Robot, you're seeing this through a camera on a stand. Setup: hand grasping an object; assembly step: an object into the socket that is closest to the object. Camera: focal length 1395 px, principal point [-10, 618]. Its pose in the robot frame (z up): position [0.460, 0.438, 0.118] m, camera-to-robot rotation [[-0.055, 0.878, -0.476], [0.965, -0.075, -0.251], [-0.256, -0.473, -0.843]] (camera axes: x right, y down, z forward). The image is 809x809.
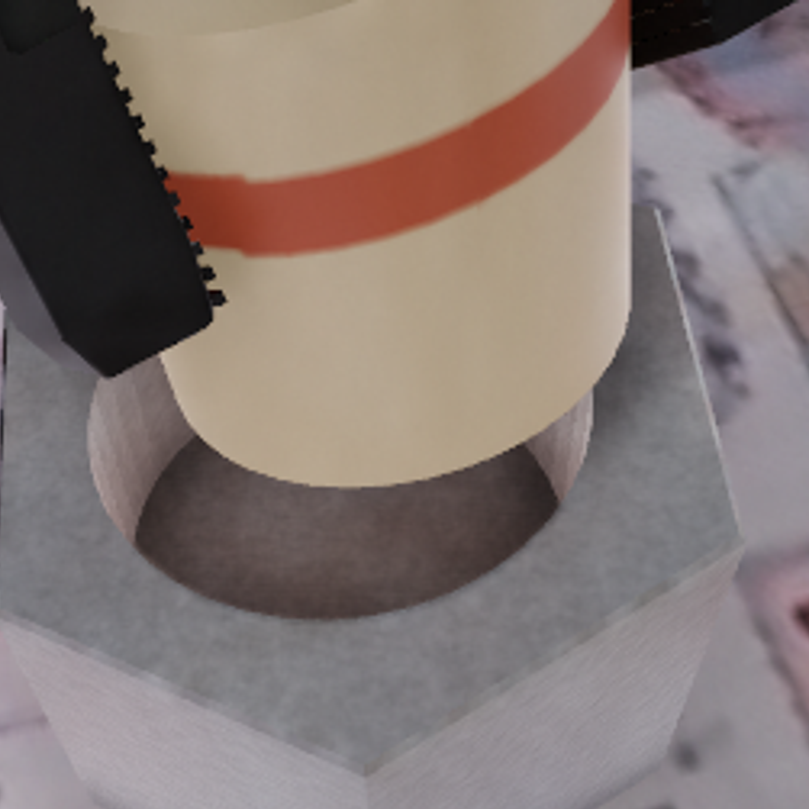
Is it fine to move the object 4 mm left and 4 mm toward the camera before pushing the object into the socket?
No. Tilt the object's upper end 6° right and 9° toward the camera, pivoting on its lower end. Then make that move, and push it straight in.

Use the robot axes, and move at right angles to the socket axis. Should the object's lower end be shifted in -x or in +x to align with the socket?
+x

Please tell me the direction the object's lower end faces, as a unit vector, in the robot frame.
[0.16, 0.11, -0.98]

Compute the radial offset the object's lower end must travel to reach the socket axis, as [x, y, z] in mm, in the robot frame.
[4.0, -4.3, 0.0]

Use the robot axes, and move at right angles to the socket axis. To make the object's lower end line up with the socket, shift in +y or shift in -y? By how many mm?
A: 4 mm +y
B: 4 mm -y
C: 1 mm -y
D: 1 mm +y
B
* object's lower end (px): [387, 323]
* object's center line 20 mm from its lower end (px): [339, 62]
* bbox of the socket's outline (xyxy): [88, 222, 592, 619]
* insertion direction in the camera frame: [0.26, 0.47, 0.84]
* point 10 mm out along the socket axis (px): [319, 310]
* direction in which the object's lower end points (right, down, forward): [0.35, 0.60, 0.72]
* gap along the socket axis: 3 mm
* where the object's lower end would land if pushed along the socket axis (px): [388, 352]
